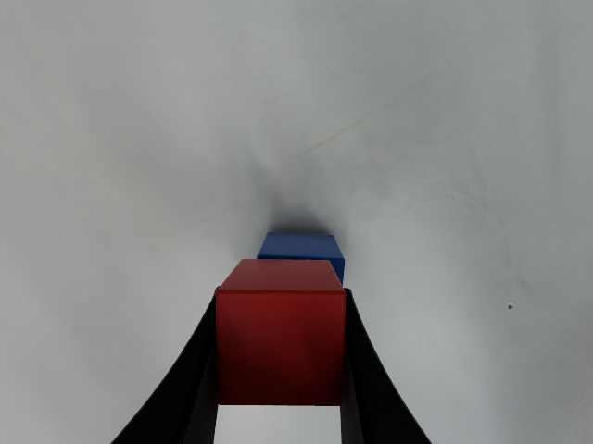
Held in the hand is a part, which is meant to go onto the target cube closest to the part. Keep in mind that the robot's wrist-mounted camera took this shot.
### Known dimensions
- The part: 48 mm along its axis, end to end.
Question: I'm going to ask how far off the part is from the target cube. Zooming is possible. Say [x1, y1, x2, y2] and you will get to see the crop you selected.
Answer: [160, 230, 360, 430]
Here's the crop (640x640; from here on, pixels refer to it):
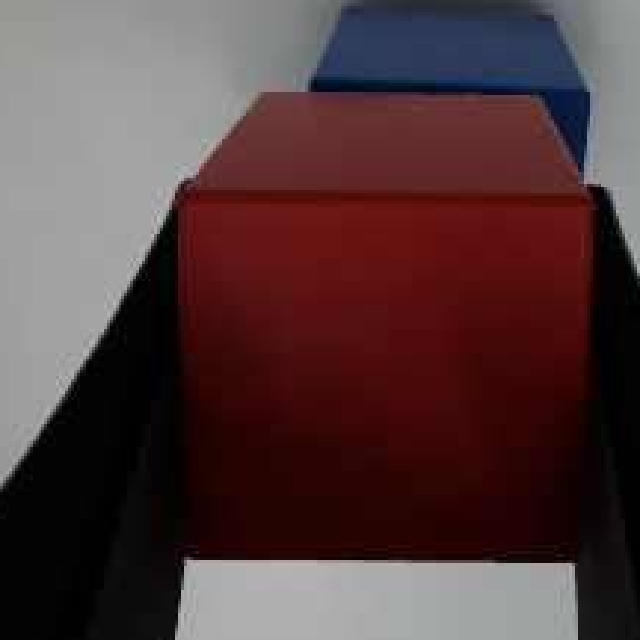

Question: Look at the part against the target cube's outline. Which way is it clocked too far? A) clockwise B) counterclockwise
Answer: B

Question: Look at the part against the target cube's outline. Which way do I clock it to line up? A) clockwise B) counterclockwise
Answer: A

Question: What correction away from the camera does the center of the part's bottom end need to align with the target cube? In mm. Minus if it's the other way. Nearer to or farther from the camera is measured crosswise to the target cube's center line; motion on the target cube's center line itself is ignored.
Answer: 0.2

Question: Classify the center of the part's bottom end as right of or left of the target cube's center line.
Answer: left

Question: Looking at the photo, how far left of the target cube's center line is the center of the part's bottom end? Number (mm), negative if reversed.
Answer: 7.8

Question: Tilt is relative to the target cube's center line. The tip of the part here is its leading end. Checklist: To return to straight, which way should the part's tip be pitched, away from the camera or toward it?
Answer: The tip should be pitched 6.9° toward the camera.

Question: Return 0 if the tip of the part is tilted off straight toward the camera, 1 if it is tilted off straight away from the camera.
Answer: 1
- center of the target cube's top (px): [443, 215]
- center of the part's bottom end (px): [398, 222]
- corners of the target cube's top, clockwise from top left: [306, 78], [593, 92], [570, 342], [303, 329]
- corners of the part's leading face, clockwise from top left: [258, 89], [541, 93], [534, 349], [260, 346]
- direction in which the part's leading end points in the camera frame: [-0.01, -0.11, 0.99]
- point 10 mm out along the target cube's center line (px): [443, 245]
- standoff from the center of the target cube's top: 3.5 mm
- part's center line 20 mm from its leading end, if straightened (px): [391, 289]
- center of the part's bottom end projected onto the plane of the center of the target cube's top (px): [399, 211]
